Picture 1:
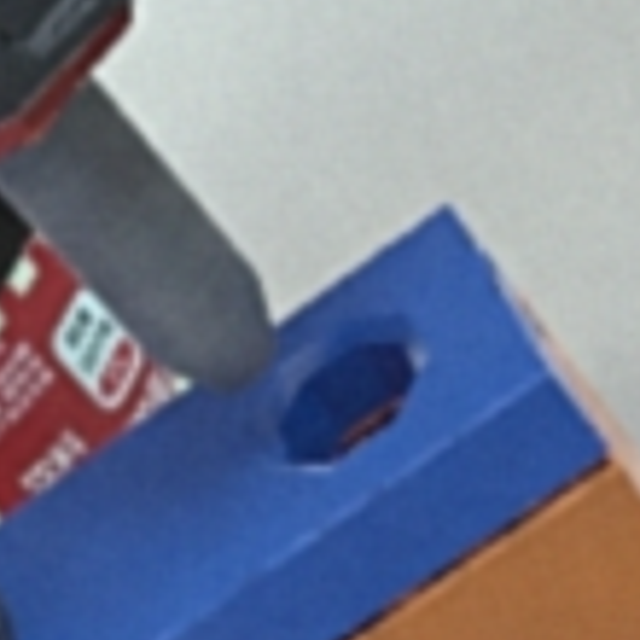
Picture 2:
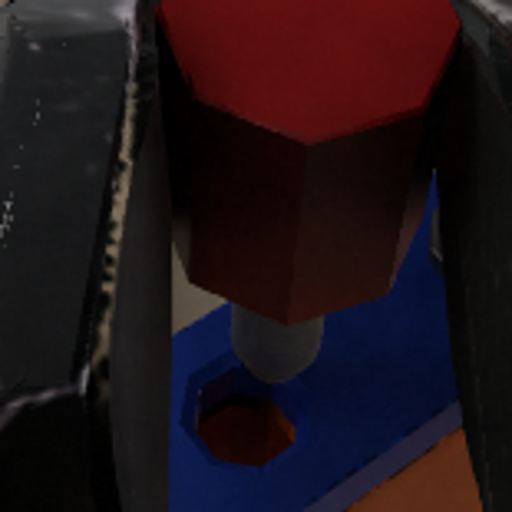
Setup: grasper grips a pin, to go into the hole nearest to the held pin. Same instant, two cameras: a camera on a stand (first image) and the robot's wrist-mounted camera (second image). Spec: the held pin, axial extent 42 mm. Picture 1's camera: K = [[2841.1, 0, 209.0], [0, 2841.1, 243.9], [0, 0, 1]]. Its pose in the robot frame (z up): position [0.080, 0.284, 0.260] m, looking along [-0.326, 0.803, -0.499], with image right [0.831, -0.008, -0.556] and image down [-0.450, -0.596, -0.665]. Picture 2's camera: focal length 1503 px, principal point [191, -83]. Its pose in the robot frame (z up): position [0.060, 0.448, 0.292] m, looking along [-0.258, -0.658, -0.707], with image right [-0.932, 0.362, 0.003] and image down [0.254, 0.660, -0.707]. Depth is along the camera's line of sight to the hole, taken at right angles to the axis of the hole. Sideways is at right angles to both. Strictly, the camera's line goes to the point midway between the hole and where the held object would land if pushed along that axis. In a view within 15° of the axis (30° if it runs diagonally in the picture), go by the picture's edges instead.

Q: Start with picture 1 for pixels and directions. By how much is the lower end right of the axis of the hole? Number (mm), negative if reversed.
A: -2.7
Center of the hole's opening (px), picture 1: [336, 391]
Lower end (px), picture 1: [247, 367]
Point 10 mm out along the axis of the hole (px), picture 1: [229, 262]
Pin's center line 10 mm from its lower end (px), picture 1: [134, 234]
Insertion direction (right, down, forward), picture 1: [0.56, 0.66, 0.50]
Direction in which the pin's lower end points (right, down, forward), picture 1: [0.56, 0.67, 0.49]
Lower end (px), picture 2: [273, 360]
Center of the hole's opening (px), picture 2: [246, 410]
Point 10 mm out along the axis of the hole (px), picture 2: [250, 347]
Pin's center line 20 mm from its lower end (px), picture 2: [288, 220]
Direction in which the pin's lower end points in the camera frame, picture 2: [-0.01, 0.70, 0.72]
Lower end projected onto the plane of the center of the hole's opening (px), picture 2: [270, 388]
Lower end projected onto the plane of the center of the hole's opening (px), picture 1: [296, 424]
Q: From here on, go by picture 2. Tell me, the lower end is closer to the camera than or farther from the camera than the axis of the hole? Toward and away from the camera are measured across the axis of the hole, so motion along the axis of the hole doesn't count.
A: Farther
